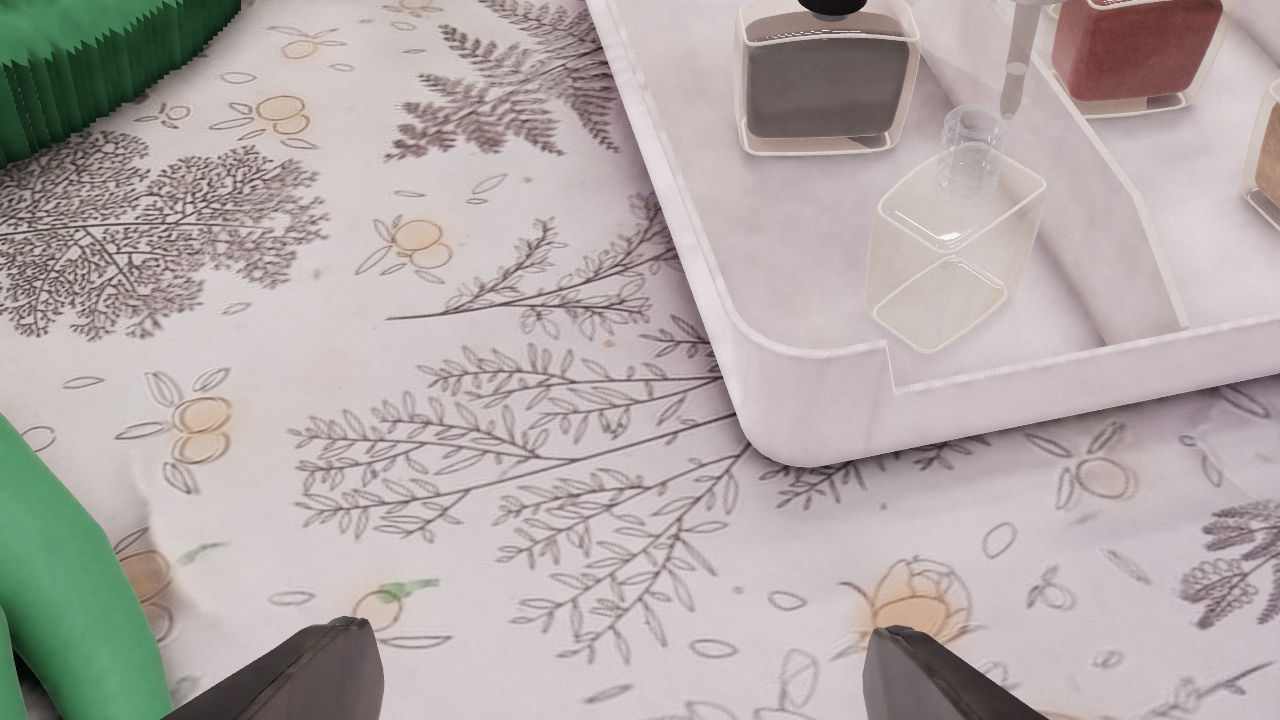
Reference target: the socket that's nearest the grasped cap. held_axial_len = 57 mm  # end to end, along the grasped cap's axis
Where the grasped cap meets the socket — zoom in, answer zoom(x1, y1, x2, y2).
zoom(880, 0, 1140, 260)
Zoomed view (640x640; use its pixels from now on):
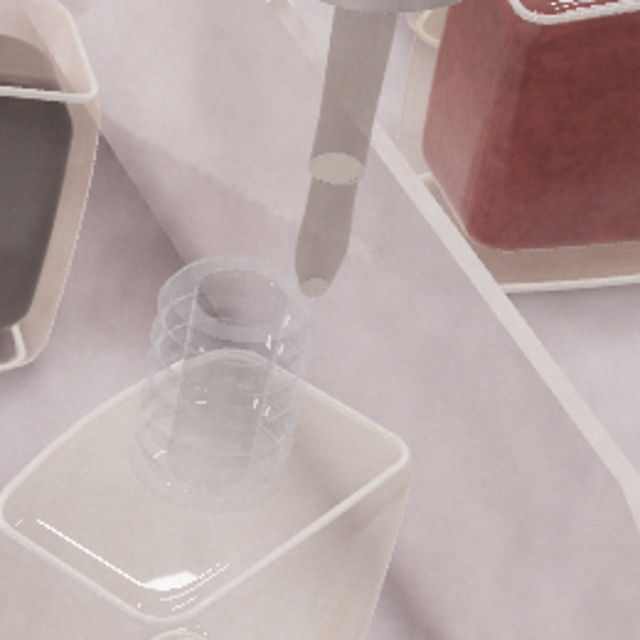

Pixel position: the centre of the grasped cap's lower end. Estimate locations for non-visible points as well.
(314, 287)

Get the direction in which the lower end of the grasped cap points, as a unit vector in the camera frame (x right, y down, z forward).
[0.05, 0.67, 0.74]

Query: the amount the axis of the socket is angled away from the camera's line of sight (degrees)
53 degrees

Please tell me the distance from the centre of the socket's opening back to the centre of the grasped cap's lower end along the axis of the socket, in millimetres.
2.8 mm

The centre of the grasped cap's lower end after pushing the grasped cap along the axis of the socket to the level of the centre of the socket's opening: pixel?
(307, 319)

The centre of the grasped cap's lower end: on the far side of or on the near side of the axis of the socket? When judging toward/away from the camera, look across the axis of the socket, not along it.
near side

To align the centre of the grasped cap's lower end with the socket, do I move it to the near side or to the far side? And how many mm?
far side, 1.2 mm
